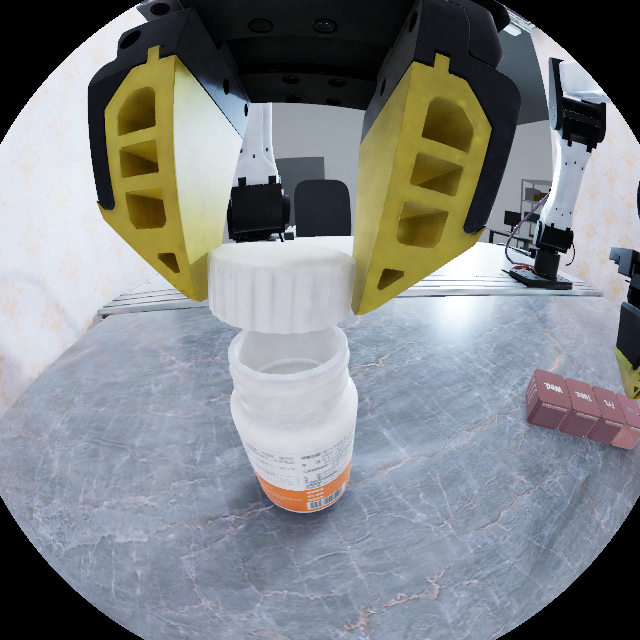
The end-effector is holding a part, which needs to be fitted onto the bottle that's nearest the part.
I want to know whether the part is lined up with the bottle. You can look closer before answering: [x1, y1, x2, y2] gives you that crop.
[170, 240, 390, 460]
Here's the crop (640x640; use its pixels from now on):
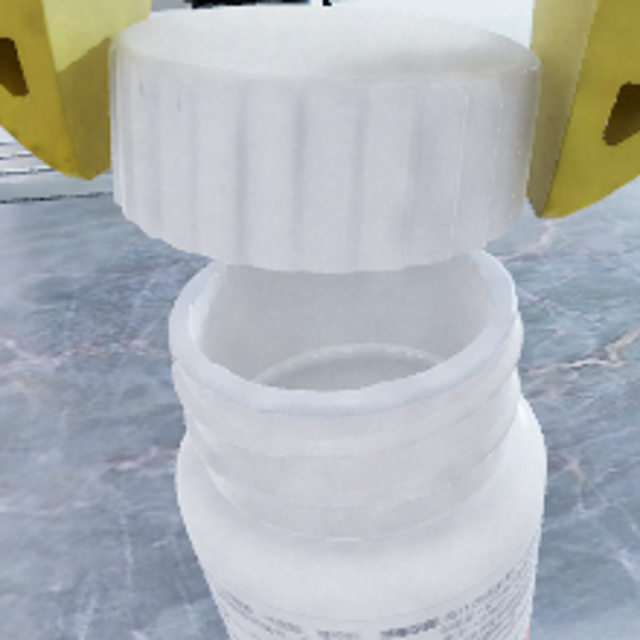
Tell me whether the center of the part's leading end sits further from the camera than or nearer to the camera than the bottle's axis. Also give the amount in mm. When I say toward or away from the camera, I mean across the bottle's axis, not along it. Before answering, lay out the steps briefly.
Bottom at [319, 176], bottle at [340, 295]
Gap along the axis ≈ 10.8 mm
Pushed straight on, it lands at [329, 269]
Its miss has a component of 27.0 px further from the camera
Scale that way ≈ 4.69 px/mm
Offset = 27.0 / 4.69 = 5.8 mm
Answer: 5.8 mm further
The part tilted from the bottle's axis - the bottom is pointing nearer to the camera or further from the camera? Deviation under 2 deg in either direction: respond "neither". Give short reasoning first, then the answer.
If it were straight, the part would be seen about 69° from end-on
It's seen about 69° from end-on
Its rear end leans 69 - 69 = 0°
Answer: neither
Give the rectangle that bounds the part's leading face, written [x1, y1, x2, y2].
[113, 118, 523, 273]
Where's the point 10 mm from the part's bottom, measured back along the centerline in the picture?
[324, 80]
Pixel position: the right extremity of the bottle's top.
[513, 275]
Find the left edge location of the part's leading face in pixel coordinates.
[118, 173]
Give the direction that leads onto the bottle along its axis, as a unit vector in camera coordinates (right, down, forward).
[0.03, 0.90, 0.44]
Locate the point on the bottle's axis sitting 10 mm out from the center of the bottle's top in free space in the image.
[331, 204]
